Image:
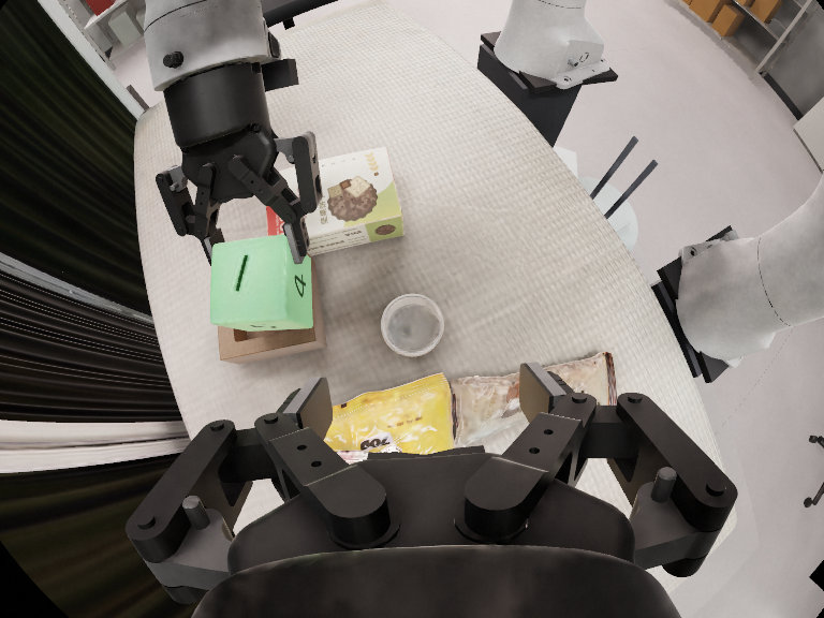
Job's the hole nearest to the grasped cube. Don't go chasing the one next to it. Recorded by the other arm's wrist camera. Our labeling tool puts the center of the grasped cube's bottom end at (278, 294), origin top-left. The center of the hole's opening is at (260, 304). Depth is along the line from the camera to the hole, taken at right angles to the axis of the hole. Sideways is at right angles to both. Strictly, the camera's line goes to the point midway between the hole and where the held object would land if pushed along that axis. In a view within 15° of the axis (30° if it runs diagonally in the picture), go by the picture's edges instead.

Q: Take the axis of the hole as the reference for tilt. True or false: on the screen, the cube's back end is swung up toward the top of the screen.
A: False
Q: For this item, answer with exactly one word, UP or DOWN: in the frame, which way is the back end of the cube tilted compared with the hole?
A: DOWN
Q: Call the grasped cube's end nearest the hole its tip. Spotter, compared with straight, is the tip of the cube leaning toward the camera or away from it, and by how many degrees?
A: Away from the camera, 2.8°
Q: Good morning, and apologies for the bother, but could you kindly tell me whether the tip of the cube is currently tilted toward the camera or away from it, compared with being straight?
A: Away
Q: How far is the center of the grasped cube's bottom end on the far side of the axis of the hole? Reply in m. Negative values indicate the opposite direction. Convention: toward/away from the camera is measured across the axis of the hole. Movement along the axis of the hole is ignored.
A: -0.0252
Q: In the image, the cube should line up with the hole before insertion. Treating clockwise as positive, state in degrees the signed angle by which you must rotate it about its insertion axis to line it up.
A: -8.9°
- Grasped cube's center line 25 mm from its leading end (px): (267, 289)
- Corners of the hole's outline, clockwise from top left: (229, 281), (288, 265), (295, 329), (233, 342)
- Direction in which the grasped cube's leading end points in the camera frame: [0.03, 0.14, 0.99]
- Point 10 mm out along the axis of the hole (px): (256, 301)
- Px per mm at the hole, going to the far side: 0.8
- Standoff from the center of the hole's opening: 0.0229 m
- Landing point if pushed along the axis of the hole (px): (286, 300)
